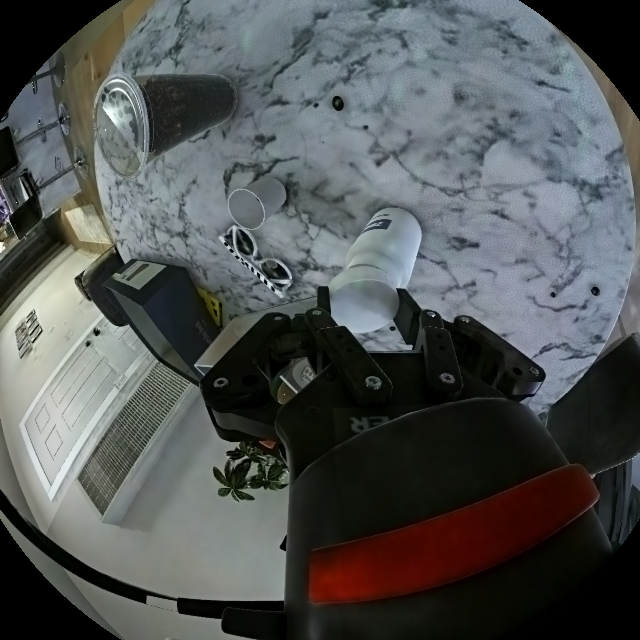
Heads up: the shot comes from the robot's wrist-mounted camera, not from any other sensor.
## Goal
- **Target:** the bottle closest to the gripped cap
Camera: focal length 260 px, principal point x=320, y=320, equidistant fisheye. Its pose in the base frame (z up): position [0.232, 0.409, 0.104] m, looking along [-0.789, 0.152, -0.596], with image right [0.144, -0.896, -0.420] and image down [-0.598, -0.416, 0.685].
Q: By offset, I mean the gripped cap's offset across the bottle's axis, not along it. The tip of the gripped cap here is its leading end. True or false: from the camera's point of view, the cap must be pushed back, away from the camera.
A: True

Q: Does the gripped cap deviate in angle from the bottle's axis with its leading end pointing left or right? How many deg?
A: 24 degrees left

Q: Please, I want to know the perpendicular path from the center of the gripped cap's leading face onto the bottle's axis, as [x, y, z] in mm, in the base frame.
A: [-3.6, -2.1, 0.0]

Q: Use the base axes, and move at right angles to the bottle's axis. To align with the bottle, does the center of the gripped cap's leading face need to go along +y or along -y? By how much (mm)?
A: 2.1 mm -y

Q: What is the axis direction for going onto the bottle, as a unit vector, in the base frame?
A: [0.00, 0.00, -1.00]

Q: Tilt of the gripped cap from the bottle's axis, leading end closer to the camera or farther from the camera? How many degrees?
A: 9 degrees farther

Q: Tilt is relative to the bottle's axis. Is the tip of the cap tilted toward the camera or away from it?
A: away

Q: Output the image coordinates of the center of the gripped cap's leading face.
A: x=361, y=295

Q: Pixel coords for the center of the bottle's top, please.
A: x=368, y=287

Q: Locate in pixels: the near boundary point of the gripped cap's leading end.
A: x=372, y=266

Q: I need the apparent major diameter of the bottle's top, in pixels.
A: 57

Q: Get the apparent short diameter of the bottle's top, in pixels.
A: 42

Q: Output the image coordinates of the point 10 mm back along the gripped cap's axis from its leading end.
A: x=363, y=305

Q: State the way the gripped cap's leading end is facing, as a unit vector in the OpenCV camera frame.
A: [0.00, -0.72, 0.69]

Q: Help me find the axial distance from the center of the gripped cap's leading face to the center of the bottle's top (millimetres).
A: 13.5

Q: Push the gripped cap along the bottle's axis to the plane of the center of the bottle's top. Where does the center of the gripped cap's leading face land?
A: x=367, y=283
